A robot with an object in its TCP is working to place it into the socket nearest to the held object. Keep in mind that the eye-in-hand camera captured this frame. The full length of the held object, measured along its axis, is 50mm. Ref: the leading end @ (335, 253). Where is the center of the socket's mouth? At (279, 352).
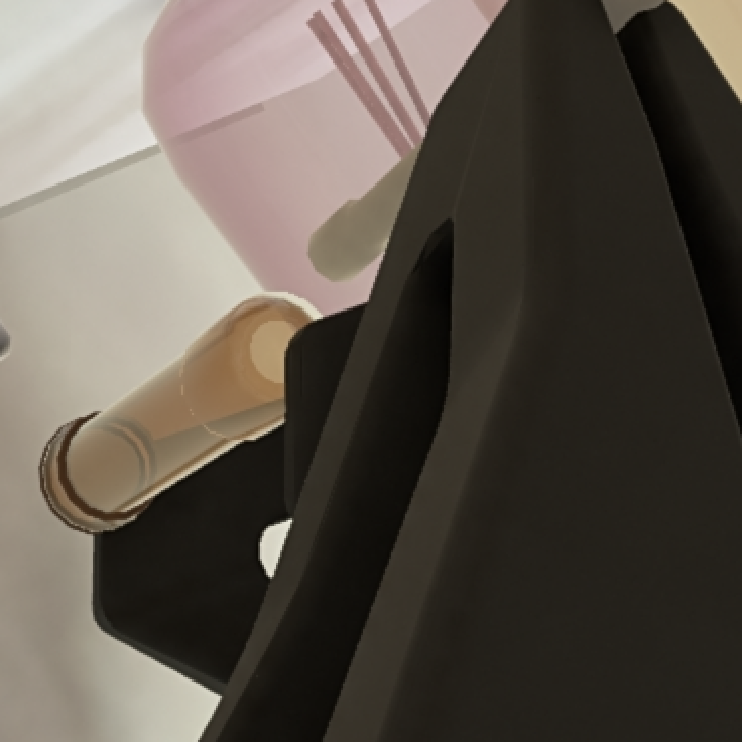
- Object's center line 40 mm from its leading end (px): (598, 13)
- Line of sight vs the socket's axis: 26°
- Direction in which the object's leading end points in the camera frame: [-0.38, 0.46, 0.80]
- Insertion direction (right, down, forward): [-0.38, 0.45, 0.81]
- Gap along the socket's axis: 25 mm
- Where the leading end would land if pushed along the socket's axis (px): (216, 361)

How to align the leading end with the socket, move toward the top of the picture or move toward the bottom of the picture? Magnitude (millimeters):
Up, 1 mm
